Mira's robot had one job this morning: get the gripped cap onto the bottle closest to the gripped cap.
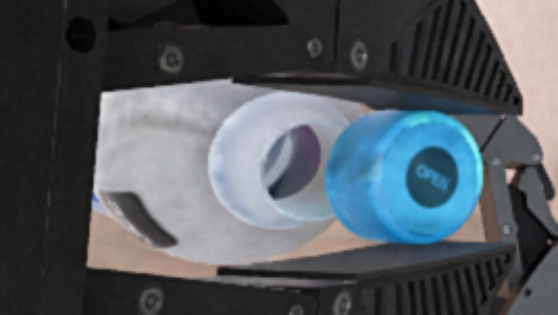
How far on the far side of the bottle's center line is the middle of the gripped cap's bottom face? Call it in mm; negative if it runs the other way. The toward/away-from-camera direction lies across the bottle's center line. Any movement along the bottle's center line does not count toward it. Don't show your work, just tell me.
12.7
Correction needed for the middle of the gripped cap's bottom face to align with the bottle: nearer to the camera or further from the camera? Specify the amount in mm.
12.7 mm nearer
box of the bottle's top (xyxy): [255, 115, 368, 222]
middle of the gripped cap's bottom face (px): (385, 175)
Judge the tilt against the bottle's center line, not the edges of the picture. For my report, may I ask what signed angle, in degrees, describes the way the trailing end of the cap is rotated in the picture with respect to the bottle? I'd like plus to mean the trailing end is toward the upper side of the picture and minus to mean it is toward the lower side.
+9°
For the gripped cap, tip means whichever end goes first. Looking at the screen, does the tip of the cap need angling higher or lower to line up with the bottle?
Higher
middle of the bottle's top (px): (314, 169)
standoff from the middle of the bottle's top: 7.6 mm
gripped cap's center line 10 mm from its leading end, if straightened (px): (406, 181)
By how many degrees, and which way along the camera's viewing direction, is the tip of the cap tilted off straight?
7° toward the camera
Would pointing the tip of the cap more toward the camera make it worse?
Yes
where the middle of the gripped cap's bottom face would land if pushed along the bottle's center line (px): (371, 171)
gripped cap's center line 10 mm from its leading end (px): (413, 176)
